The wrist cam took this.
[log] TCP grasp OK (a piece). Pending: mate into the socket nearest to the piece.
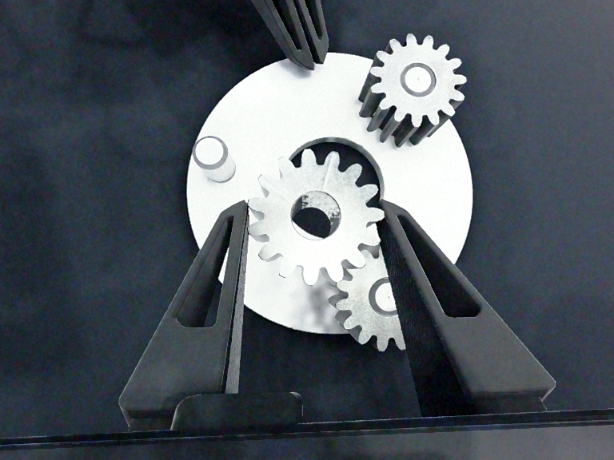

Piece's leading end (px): [311, 226]
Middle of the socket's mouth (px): [332, 187]
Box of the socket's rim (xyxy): [280, 136, 384, 238]
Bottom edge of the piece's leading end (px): [311, 283]
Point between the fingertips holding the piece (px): [313, 207]
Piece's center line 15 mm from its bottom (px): [313, 220]
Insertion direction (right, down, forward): [-0.05, 0.11, 0.99]
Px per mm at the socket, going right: 2.1
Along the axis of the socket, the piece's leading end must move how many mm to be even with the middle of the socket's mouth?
Can't tell exactly when looking along the axis: about 21 to 39 mm. A look from the side would settle it.
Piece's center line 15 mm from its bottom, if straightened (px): [313, 221]
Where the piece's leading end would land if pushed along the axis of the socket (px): [306, 234]
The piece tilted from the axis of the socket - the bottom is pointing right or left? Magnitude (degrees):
0 degrees
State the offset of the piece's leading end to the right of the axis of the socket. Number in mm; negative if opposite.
-12
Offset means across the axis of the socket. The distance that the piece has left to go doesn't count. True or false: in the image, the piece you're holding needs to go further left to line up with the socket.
False
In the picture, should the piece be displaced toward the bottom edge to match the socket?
No
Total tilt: 1 degree
